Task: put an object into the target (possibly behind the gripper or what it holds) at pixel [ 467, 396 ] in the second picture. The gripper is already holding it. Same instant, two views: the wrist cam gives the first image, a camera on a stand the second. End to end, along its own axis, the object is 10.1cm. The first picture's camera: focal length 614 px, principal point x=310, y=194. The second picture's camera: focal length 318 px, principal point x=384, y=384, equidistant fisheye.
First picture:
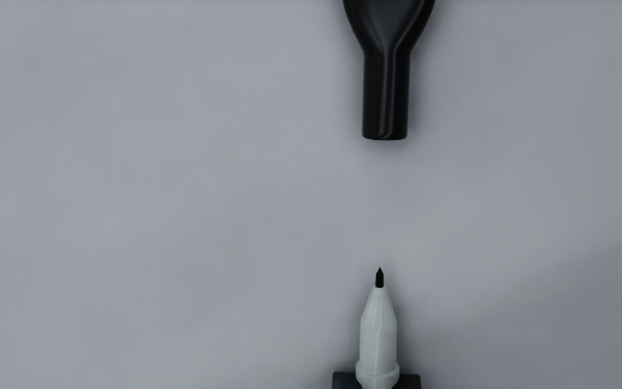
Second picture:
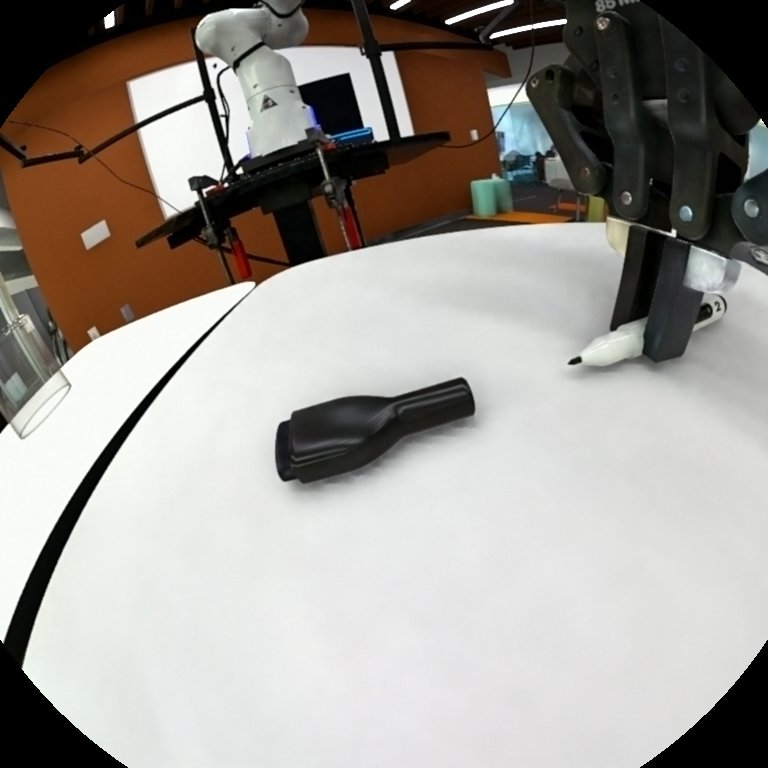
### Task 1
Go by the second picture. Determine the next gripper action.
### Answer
It's lined up and straight, so push it straight in.
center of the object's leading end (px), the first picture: x=379, y=266
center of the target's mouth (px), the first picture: x=384, y=136
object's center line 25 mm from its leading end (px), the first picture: x=377, y=363
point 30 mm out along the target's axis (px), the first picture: x=380, y=264
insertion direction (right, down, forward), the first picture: [0.00, -0.97, -0.25]
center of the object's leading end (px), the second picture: x=566, y=364
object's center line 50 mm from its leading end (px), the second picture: x=666, y=326
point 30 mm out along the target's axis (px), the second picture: x=565, y=364
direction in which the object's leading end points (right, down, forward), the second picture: [-0.96, 0.29, -0.03]
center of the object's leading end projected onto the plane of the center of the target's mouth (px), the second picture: x=468, y=396
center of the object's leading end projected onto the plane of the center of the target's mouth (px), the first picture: x=383, y=136
